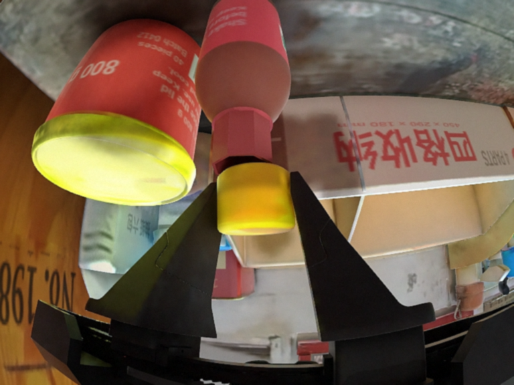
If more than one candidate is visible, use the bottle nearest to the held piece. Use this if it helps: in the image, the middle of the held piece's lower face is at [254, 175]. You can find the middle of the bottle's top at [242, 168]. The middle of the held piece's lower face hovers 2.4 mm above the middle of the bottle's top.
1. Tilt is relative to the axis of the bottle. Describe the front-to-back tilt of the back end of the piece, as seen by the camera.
Leaning away from the camera

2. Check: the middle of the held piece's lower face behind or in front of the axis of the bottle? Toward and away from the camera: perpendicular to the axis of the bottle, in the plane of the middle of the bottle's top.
behind

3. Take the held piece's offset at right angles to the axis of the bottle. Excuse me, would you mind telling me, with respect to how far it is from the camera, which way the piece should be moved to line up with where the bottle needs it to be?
Nearer the camera

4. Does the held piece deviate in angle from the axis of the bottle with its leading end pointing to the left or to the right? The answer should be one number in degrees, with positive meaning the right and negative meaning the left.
-1

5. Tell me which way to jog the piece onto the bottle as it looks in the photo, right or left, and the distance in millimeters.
Left, 5.4 millimeters
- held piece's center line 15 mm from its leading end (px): [255, 206]
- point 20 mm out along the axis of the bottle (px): [242, 210]
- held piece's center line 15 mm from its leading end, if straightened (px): [254, 206]
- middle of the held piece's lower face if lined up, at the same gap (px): [242, 173]
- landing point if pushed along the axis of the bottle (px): [254, 170]
